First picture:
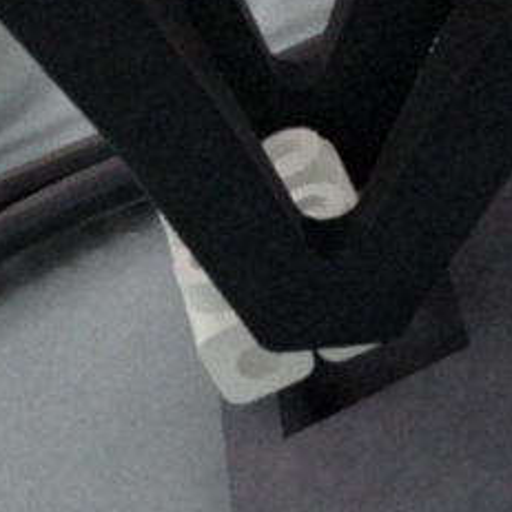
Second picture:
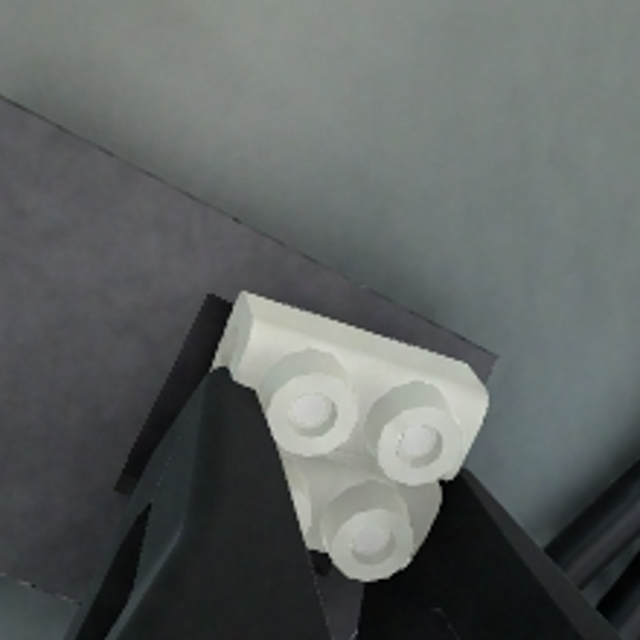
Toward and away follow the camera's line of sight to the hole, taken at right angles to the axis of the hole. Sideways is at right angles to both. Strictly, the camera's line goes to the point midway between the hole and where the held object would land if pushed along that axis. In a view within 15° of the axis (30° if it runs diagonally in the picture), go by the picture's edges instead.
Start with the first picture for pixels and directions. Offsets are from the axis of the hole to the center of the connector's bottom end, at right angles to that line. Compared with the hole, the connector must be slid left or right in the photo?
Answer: Right
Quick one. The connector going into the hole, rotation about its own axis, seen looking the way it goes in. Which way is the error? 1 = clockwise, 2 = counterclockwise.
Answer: 2
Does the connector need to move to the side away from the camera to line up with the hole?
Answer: No
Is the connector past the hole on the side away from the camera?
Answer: Yes
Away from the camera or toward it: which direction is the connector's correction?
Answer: Toward the camera.
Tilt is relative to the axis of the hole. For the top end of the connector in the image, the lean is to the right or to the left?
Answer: right
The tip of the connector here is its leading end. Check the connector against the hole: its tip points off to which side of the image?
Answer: Left
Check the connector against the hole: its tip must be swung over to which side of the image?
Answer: Right
